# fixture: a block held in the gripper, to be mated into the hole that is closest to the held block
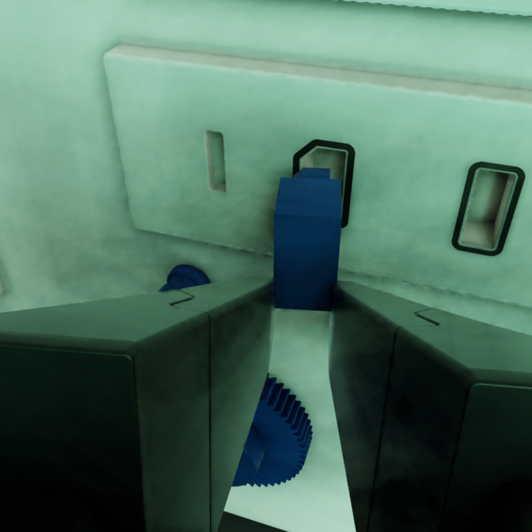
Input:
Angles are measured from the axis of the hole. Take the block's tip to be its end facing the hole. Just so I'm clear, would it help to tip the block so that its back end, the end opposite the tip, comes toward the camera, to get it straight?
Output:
No
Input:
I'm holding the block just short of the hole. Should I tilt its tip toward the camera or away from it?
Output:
Toward the camera.
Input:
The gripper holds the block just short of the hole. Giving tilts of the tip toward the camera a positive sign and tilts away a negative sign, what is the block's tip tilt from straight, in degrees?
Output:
-10°
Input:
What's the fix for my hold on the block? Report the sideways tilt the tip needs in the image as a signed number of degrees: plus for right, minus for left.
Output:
10°
